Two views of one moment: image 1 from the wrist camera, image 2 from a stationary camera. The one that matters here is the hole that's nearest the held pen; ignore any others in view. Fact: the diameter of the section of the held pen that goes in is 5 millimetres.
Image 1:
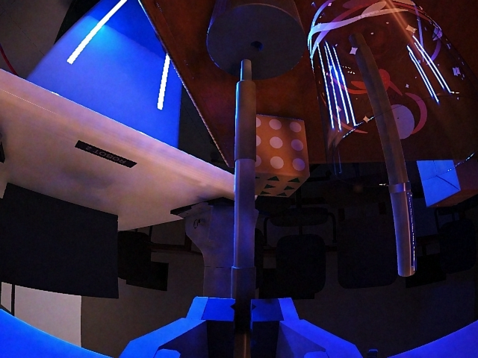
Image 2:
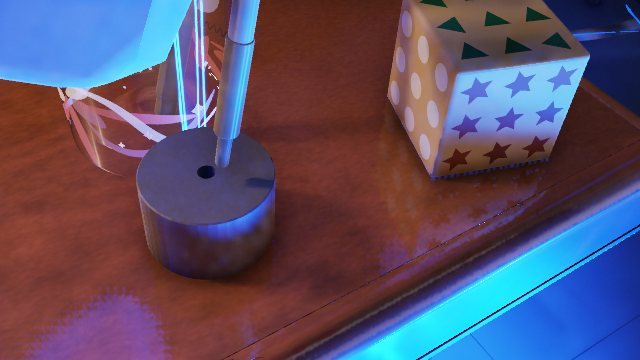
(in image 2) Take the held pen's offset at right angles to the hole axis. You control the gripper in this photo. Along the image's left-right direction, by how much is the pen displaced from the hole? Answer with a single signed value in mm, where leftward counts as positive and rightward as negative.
-5.5 mm

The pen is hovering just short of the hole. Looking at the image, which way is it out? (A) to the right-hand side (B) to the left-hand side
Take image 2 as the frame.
A

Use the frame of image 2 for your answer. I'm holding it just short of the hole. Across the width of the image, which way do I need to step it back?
To the left.

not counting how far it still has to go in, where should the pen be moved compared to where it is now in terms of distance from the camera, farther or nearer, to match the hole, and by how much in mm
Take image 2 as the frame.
farther, 3.5 mm

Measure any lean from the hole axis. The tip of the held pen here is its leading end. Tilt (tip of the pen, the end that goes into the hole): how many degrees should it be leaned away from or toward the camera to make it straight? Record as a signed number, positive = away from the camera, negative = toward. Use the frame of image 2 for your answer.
3°

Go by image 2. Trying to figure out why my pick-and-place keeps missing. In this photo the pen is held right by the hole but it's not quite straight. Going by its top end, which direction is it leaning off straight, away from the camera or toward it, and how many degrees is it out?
Away from the camera, 3°

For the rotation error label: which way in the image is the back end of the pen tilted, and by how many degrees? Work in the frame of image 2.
Right, 9°
